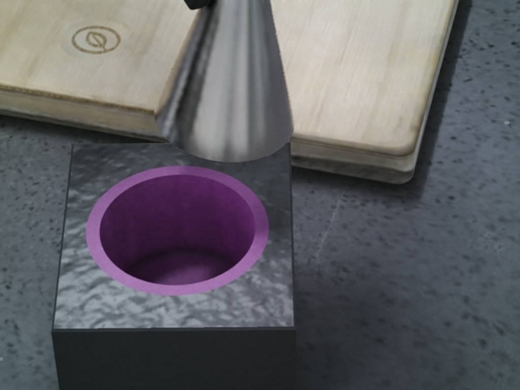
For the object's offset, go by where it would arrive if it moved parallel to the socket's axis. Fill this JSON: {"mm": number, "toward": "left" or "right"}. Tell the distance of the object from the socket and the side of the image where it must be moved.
{"mm": 17.2, "toward": "left"}
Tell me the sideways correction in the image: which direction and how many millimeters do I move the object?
Left, 17.2 mm
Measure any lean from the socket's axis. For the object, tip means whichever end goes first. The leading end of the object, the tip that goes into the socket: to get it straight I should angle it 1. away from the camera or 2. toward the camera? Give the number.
1
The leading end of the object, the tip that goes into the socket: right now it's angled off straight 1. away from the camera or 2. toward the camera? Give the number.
2
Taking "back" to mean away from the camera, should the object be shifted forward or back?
forward
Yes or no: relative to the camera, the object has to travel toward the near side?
Yes
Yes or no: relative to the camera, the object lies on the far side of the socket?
Yes
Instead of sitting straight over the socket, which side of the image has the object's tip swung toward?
Left
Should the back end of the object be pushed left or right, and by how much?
Left, 6°
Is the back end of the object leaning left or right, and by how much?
Right, 6°
